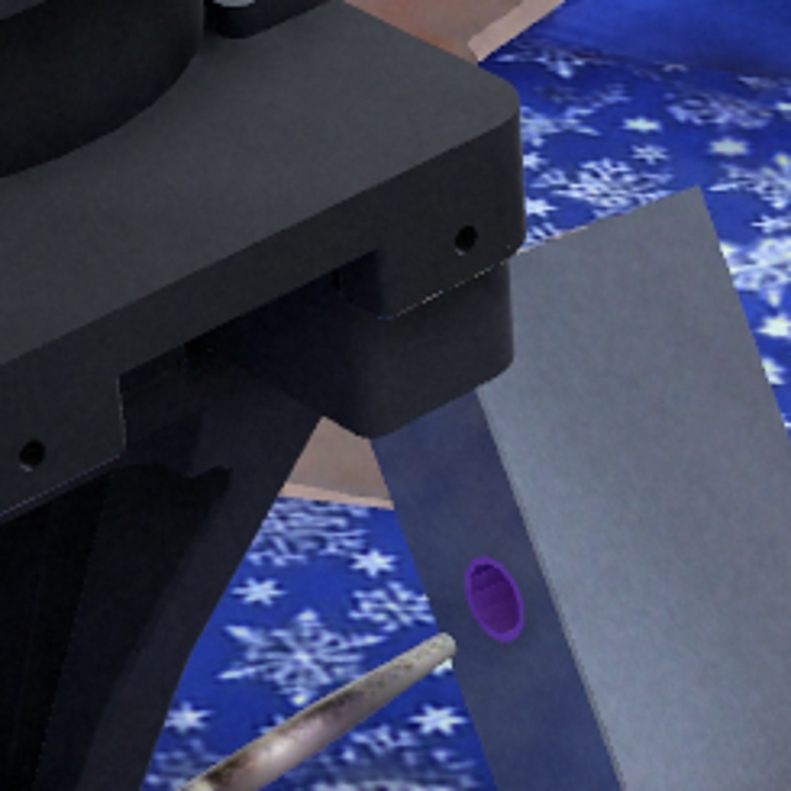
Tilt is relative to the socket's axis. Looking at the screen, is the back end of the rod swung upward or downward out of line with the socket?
downward
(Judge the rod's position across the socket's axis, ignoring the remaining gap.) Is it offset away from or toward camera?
Toward
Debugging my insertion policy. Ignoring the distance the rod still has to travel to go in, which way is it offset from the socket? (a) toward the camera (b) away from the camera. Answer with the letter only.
a
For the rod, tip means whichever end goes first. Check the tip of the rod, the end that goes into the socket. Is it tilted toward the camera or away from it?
Toward the camera
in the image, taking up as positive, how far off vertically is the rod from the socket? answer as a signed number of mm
-2 mm
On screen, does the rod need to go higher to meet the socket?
Yes
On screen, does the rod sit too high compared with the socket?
No
